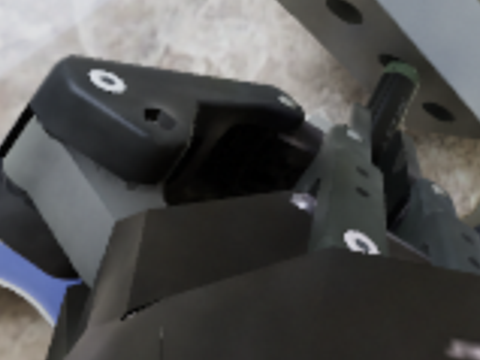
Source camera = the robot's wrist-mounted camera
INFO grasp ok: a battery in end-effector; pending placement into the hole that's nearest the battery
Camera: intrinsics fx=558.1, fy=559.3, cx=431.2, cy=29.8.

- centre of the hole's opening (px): [395, 65]
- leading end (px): [404, 72]
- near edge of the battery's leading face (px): [409, 62]
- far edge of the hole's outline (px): [391, 72]
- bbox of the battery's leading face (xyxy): [386, 58, 421, 85]
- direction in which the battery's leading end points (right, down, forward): [0.32, -0.65, 0.69]
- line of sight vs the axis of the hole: 67 deg
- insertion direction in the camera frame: [0.43, -0.77, 0.48]
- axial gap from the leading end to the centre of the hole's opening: 3.6 mm
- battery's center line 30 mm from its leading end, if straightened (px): [365, 141]
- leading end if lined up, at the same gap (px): [391, 73]
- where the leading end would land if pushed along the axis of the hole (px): [408, 64]

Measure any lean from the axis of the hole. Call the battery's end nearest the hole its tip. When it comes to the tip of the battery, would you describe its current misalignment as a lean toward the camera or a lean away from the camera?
Away

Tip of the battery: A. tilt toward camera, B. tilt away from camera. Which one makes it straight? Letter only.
A

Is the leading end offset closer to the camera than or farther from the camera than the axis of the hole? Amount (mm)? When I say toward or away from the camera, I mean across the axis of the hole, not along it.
Unclear from this view: probably between 14.0 mm closer and 1.0 mm closer. I'd look again from closer, or from another side.

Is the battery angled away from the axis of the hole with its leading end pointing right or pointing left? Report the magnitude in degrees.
left, 2 deg
